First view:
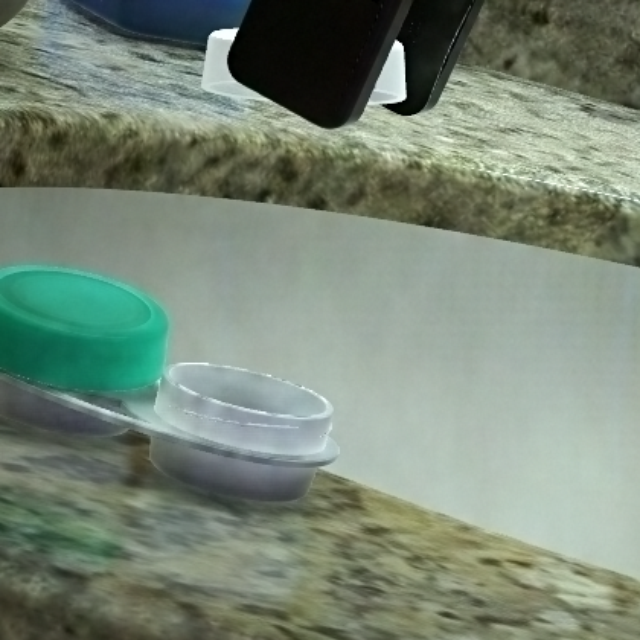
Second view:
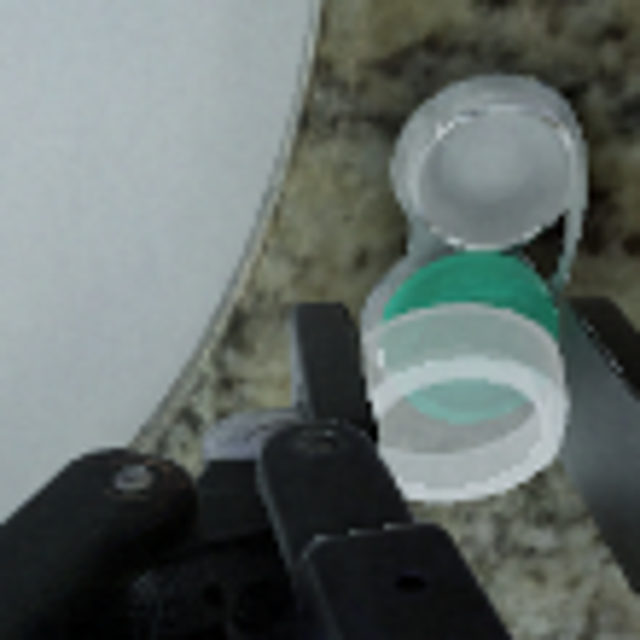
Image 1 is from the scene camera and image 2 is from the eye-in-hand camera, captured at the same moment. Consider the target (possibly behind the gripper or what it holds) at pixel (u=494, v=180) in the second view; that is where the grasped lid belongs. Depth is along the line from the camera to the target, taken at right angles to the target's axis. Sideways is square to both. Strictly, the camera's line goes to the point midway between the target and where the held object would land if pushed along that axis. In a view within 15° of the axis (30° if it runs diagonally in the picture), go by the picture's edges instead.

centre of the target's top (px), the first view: (248, 389)
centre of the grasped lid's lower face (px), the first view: (303, 93)
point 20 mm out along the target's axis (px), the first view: (277, 265)
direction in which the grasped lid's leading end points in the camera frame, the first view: [-0.06, 0.98, 0.17]
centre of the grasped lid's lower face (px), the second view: (445, 385)
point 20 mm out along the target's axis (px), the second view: (522, 243)
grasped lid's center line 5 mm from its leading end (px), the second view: (451, 413)
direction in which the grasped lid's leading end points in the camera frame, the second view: [0.00, -0.66, 0.75]
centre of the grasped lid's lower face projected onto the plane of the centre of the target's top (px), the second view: (398, 223)
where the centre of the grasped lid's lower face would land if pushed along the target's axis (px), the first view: (241, 362)
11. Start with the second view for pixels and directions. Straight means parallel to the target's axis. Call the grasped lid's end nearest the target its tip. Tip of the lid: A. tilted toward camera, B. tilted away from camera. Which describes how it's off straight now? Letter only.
A
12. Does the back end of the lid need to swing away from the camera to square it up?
No
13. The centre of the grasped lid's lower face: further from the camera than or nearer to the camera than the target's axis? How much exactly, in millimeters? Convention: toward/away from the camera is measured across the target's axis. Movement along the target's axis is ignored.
further, 2 mm
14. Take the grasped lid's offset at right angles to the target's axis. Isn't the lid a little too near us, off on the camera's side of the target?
No
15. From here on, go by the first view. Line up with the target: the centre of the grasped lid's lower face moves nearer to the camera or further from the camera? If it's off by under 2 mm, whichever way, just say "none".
nearer
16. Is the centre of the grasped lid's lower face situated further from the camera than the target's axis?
yes
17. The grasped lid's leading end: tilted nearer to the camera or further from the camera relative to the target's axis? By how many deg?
nearer, 4°
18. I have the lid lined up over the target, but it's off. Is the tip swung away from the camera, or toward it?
Toward the camera.
